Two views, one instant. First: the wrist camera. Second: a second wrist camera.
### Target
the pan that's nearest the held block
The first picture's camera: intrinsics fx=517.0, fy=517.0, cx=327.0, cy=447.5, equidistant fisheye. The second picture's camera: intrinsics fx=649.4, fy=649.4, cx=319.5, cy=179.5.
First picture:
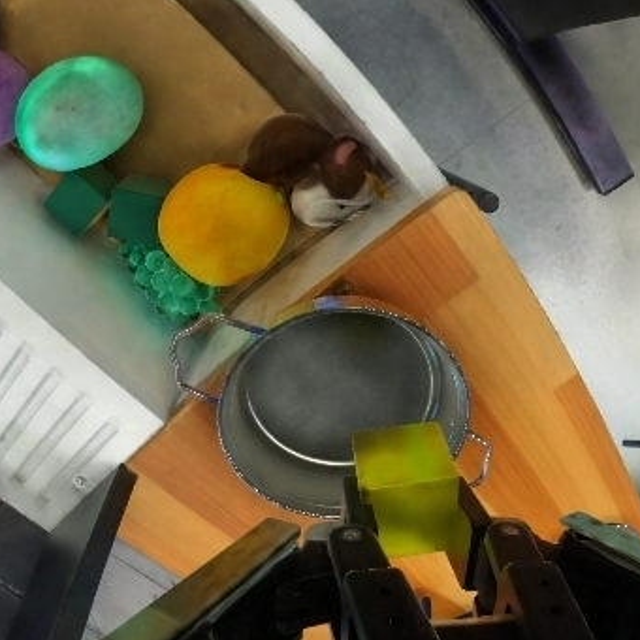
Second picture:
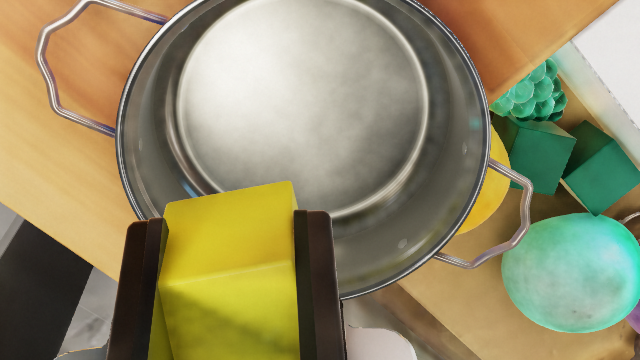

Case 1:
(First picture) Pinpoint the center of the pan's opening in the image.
x=345, y=427
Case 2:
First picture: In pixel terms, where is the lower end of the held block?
x=397, y=463
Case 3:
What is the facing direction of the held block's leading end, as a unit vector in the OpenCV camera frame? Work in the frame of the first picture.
[-0.05, -0.59, 0.81]
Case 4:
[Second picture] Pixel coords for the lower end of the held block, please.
x=245, y=245
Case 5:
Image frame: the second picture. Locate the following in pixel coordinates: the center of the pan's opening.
x=305, y=160
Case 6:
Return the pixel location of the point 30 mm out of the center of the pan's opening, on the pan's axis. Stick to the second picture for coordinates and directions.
x=309, y=222
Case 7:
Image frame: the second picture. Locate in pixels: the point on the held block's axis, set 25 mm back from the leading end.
x=237, y=320
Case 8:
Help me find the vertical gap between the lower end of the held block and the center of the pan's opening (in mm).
29.3 mm
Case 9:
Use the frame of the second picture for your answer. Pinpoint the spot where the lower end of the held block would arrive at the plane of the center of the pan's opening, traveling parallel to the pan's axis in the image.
x=251, y=182
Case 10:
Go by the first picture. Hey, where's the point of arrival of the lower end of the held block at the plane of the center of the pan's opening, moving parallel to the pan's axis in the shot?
x=385, y=415
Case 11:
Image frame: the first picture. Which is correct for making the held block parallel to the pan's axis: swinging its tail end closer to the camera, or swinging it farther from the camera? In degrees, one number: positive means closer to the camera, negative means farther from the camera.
-1
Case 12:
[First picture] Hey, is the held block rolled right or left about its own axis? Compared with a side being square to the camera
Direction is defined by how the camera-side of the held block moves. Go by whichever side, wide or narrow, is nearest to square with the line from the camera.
Right
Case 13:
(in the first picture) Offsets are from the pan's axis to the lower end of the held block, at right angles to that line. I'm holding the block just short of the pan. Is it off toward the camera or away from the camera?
It's off toward the camera.
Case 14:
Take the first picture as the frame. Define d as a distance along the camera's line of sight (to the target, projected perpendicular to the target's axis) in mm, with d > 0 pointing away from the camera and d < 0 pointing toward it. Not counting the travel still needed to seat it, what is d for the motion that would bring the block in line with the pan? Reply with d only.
2.5
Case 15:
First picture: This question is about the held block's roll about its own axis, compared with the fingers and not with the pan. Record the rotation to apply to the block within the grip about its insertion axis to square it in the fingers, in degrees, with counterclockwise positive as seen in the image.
-9°
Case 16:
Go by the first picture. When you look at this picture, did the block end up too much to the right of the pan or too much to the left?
right
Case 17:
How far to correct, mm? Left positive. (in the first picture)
15.9 mm
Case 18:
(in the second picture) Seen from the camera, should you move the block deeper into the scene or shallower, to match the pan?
Shallower
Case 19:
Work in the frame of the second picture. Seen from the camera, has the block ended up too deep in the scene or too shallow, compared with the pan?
Too deep
